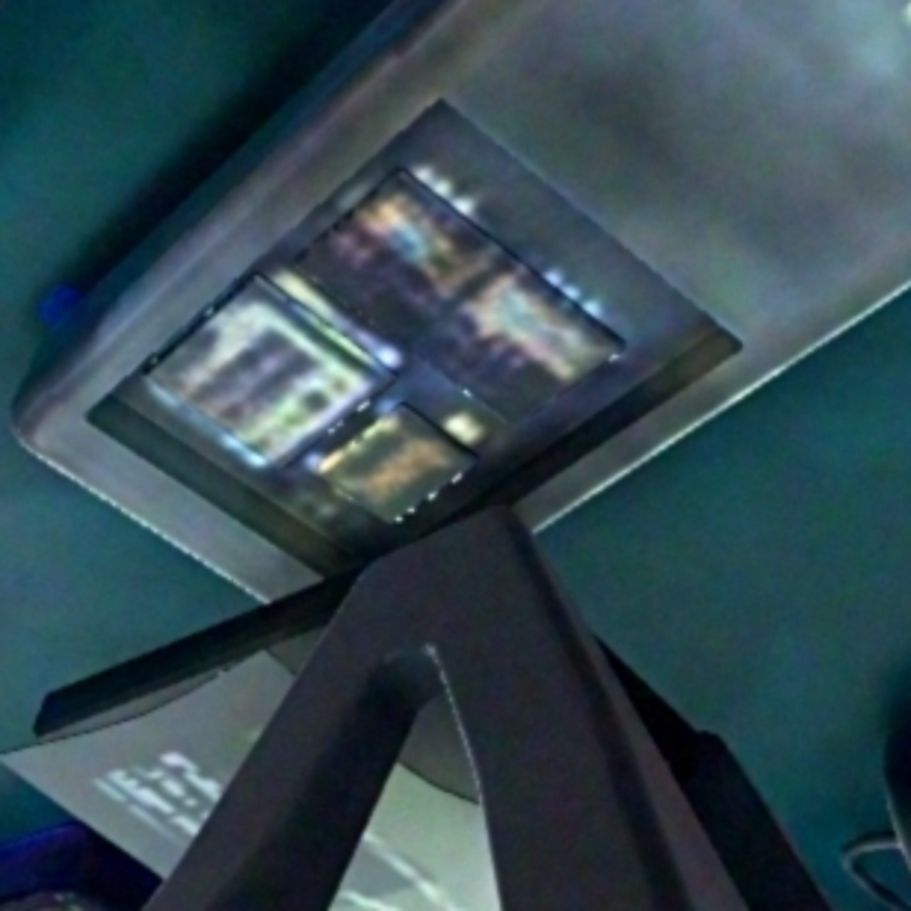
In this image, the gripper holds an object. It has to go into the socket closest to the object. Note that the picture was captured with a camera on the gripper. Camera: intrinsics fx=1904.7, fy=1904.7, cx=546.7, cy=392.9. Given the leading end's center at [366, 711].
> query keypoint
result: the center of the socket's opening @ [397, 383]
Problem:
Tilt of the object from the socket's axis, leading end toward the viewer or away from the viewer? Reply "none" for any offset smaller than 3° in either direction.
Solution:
none
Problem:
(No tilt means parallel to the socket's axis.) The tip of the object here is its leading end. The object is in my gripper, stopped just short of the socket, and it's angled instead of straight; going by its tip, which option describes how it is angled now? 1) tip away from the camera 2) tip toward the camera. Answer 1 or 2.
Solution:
2
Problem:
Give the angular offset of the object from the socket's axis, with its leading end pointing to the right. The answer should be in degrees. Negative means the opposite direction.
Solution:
0
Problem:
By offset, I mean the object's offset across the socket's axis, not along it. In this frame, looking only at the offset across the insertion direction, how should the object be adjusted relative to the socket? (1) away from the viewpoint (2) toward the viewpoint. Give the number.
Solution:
2
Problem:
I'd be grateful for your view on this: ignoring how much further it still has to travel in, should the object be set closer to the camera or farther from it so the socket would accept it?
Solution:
closer
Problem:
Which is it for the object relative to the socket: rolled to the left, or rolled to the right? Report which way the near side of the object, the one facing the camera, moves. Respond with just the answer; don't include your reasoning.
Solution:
right
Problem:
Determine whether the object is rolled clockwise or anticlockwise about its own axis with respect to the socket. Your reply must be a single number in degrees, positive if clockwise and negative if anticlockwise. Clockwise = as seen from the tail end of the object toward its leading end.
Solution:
11
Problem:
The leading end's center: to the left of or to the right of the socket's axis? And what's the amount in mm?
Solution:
right, 4.5 mm
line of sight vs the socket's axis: 45°
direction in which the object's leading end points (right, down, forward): [0.13, -0.70, 0.70]
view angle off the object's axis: 56°
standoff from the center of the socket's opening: 23.0 mm
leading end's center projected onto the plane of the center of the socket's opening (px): [409, 528]
